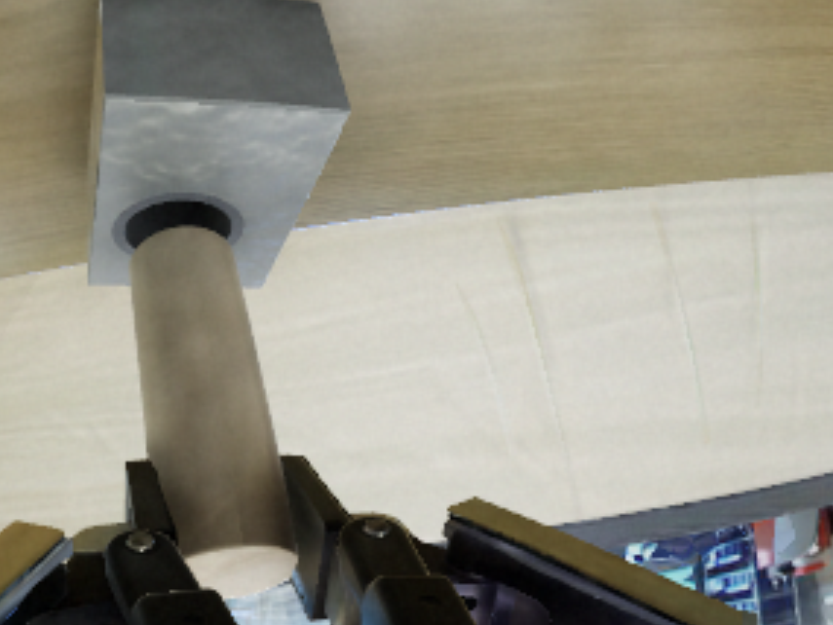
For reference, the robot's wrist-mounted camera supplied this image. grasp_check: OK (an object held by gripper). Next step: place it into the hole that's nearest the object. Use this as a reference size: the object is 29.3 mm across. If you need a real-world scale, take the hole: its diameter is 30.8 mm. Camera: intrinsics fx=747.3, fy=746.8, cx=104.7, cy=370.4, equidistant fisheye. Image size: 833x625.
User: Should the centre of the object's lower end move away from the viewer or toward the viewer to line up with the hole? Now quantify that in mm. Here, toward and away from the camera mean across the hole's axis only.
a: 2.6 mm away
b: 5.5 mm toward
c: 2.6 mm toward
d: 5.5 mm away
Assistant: a

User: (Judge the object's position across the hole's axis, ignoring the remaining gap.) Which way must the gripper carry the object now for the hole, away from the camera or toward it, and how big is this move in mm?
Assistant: Away from the camera, 2.6 mm.

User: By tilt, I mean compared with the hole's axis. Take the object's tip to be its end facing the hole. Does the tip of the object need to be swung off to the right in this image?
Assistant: Yes.

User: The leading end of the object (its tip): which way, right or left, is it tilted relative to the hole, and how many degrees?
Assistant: Left, 3.7°

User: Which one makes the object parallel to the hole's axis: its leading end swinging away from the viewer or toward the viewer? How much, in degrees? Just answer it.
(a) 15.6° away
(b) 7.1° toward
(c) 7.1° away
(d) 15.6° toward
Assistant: d

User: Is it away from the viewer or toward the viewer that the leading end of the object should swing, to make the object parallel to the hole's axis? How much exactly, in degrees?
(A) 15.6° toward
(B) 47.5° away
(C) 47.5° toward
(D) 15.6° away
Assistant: A

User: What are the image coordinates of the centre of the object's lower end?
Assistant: x=181, y=264

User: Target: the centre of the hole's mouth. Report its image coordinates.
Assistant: x=178, y=230

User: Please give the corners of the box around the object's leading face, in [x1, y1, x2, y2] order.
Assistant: [128, 224, 234, 301]

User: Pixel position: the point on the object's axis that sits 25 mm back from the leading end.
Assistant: x=193, y=334

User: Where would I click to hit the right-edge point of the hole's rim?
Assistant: x=231, y=227

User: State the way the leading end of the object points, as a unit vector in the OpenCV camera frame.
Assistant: [-0.05, -0.79, 0.61]

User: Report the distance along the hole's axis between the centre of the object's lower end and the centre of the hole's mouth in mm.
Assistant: 12.7 mm

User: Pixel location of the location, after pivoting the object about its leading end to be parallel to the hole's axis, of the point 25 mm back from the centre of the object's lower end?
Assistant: x=188, y=348

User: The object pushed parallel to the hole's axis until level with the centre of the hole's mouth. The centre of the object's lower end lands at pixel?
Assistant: x=178, y=226

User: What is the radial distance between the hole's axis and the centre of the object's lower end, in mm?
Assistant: 2.6
